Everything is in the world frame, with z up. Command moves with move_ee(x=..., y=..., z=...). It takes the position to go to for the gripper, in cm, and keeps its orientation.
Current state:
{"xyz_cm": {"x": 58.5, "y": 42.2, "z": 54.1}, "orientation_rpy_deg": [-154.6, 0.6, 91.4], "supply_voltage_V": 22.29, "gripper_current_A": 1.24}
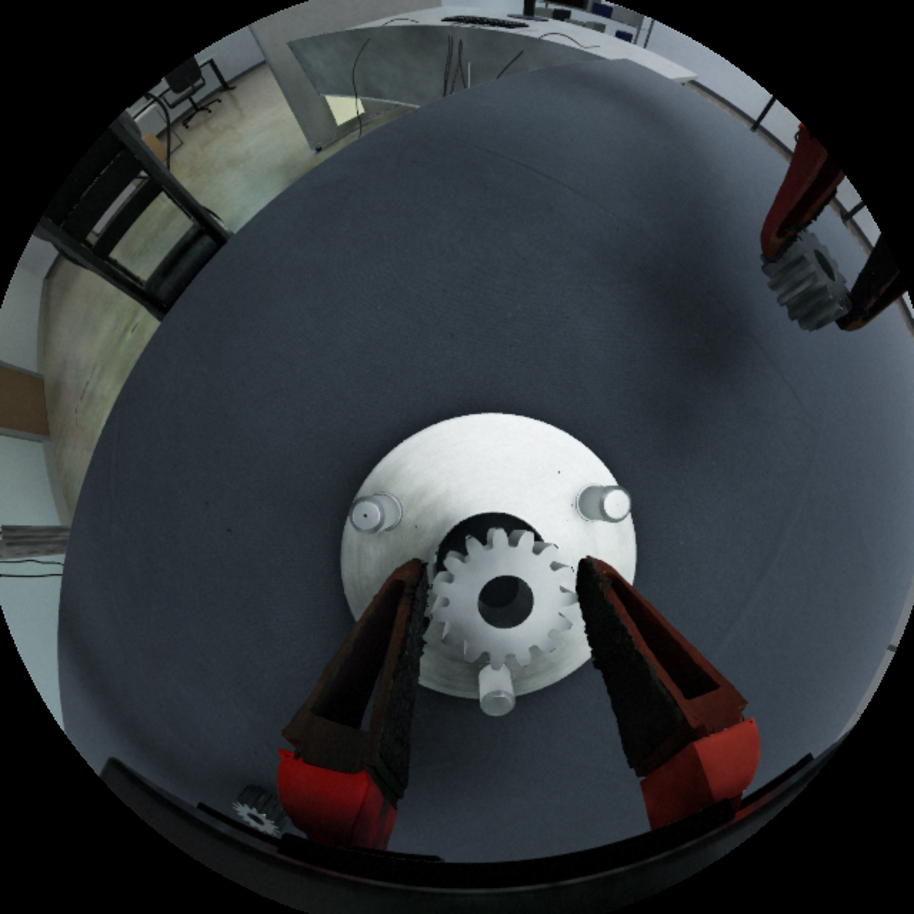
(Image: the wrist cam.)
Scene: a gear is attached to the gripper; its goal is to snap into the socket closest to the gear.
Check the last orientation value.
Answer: [-154.6, 0.6, 91.4]
